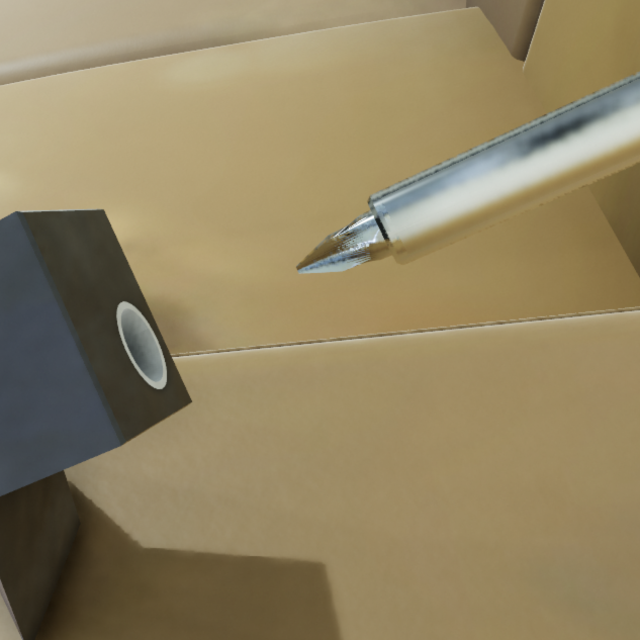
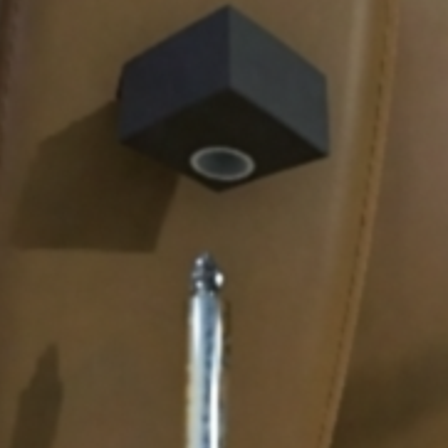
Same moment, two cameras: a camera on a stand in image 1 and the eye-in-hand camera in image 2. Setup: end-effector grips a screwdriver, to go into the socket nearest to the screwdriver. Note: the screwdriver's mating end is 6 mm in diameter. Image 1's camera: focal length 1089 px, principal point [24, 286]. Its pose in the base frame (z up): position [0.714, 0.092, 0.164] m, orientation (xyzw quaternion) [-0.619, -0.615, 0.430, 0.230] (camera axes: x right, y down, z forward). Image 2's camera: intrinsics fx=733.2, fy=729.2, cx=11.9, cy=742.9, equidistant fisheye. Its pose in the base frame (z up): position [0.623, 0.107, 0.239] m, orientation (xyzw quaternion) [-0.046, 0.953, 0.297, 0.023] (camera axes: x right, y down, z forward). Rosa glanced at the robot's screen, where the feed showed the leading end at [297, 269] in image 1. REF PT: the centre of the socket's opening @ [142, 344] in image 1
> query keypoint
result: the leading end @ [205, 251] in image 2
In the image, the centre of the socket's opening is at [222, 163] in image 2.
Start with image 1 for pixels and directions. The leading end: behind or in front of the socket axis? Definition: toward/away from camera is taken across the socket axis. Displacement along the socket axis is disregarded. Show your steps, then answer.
Image 1: leading end at [297, 269], socket at [142, 344]
Image 2: leading end at [205, 251], socket at [222, 163]
Let g be the gap along the axis, d the offset away from image 1's camera, and s the offset downward in image 1
s ≈ -0.4 mm
In image 1 it looks 21.5 mm out along the axis: 0.94 g + 0.34 d = 21.5
In image 2 it looks -2.7 mm across the axis (right is positive): 0.72 d - 0.69 s = -2.7
Solving: g = 24.4 mm, d = -4.1 mm
Final answer: In front
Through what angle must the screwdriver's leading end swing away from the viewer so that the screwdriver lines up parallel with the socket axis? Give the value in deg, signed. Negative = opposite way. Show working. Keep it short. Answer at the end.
If it were straight, the screwdriver would be seen about 79° from end-on
It's seen about 84° from end-on
Its tail end leans 84 - 79 = 5° away from the viewer, so its leading end points toward the viewer
Final answer: +5
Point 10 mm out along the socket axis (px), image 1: [206, 315]
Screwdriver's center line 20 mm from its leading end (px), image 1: [454, 199]
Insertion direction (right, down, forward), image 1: [-0.81, 0.41, 0.41]
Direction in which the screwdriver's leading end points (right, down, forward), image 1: [-0.85, 0.41, 0.33]
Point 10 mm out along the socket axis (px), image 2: [221, 201]
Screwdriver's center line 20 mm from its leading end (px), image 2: [206, 343]
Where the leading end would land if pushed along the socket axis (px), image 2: [209, 155]
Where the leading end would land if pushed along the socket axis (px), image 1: [131, 346]
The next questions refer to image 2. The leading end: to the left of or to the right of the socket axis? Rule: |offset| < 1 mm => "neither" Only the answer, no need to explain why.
Left
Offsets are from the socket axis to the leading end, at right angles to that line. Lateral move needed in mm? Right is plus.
2.8 mm
